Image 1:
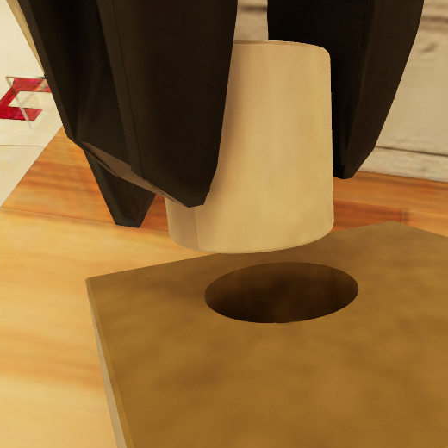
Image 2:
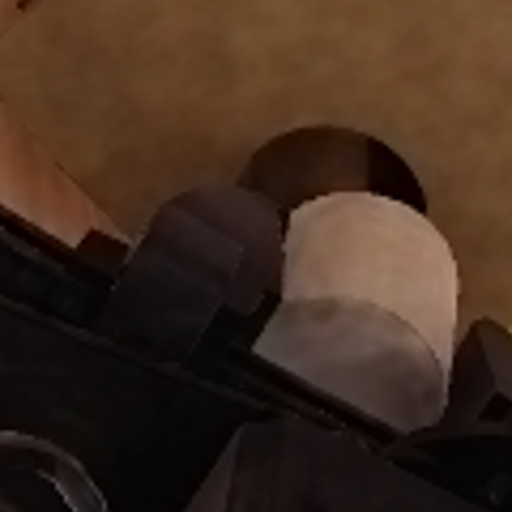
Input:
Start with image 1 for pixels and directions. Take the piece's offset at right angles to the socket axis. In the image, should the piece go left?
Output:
No
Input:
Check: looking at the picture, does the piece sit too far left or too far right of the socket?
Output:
Too far left
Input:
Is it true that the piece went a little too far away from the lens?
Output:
No
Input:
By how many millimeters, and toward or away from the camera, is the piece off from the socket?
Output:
5 mm toward the camera.
